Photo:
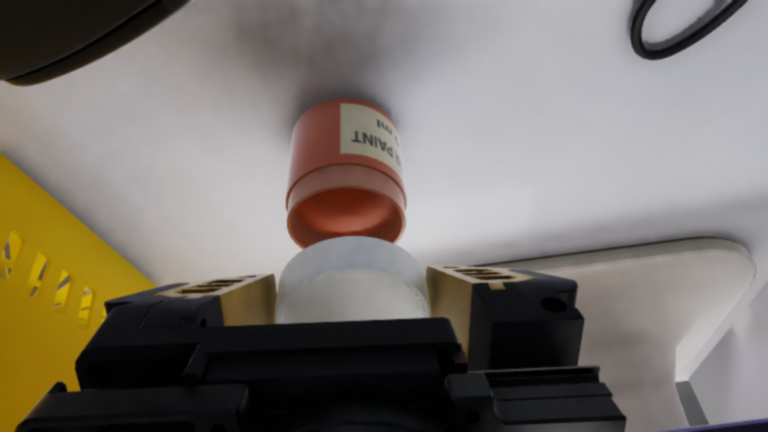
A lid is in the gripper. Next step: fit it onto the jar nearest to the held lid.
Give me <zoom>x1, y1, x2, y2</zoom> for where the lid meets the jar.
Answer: <zoom>230, 140, 490, 400</zoom>
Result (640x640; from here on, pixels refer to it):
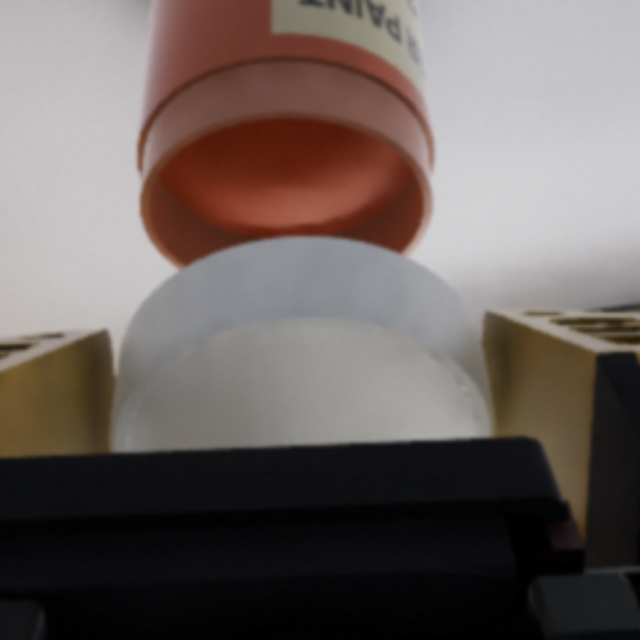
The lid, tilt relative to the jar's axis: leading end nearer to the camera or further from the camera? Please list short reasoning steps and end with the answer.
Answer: If it were straight, the lid would be seen about 58° from end-on
It's seen about 48° from end-on
Its back end leans 58 - 48 = 10° nearer to the camera, so its leading end points further from the camera
Final answer: Further
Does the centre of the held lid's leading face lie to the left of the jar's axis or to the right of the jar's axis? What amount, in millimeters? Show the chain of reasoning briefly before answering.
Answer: Leading end at (302, 369), jar at (287, 213)
Gap along the axis ≈ 30.1 mm
Pushed straight on, it lands at (300, 214)
Its miss has a component of 12.5 px to the right
Scale that way ≈ 6.02 px/mm
Offset = 12.5 / 6.02 = 2.1 mm
Final answer: 2.1 mm right
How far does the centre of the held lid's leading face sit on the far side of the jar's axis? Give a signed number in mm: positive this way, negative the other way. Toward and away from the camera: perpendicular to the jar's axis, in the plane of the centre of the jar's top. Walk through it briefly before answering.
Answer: Leading end at (302, 369), jar at (287, 213)
Gap along the axis ≈ 30.1 mm
Pushed straight on, it lands at (300, 214)
Its miss has a component of 1.6 px further from the camera
Scale that way ≈ 3.82 px/mm
Offset = 1.6 / 3.82 = 0.4 mm
Final answer: +0.4
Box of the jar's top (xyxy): [138, 111, 432, 298]
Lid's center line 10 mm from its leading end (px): (304, 421)
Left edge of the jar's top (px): (139, 215)
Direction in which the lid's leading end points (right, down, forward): [-0.07, -0.63, 0.77]
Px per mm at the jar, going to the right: 6.0
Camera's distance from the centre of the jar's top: 20.3 cm
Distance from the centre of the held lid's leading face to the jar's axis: 2.1 mm
